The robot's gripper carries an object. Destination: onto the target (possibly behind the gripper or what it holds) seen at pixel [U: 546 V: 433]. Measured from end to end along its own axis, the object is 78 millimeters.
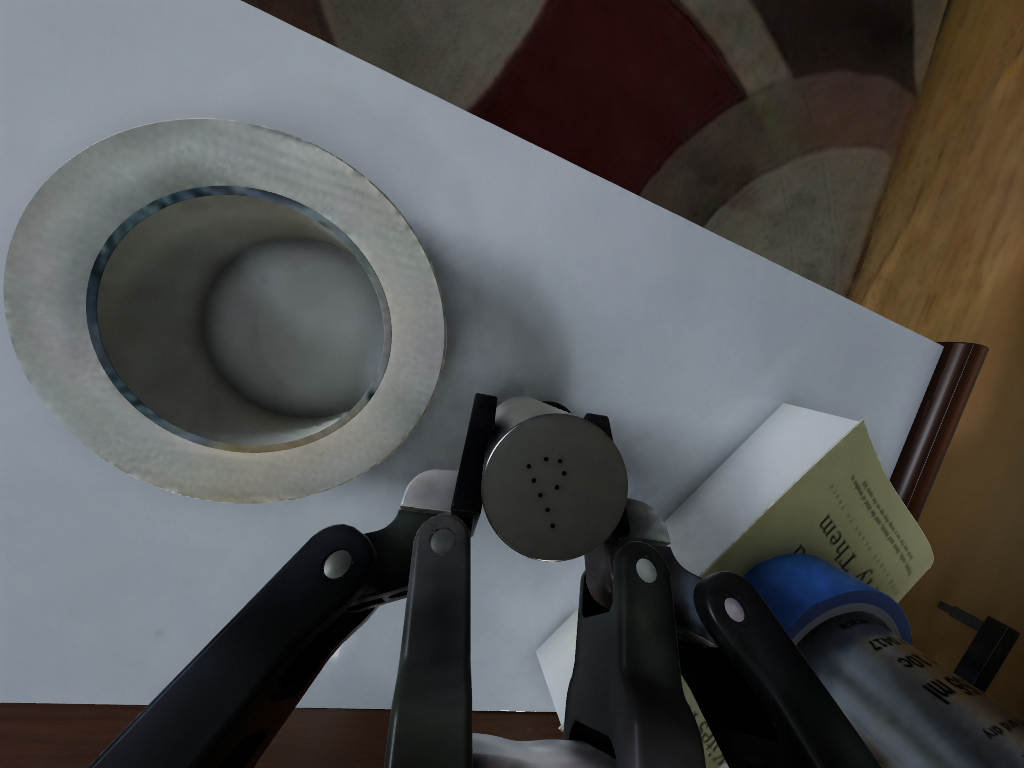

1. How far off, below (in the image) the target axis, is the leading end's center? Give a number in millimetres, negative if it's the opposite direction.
-5.0

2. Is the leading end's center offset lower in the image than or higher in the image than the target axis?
Higher

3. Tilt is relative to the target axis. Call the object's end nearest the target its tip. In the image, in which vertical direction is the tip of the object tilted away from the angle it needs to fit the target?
Down

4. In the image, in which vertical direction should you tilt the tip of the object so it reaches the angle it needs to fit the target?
Up

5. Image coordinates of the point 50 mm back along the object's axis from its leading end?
[537, 455]

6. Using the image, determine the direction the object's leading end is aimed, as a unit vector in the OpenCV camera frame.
[-0.06, -0.01, 1.00]

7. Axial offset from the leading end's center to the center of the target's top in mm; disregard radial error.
8.4 mm

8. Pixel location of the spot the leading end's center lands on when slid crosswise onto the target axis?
[552, 438]

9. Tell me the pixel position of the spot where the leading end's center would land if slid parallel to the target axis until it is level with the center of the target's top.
[517, 425]
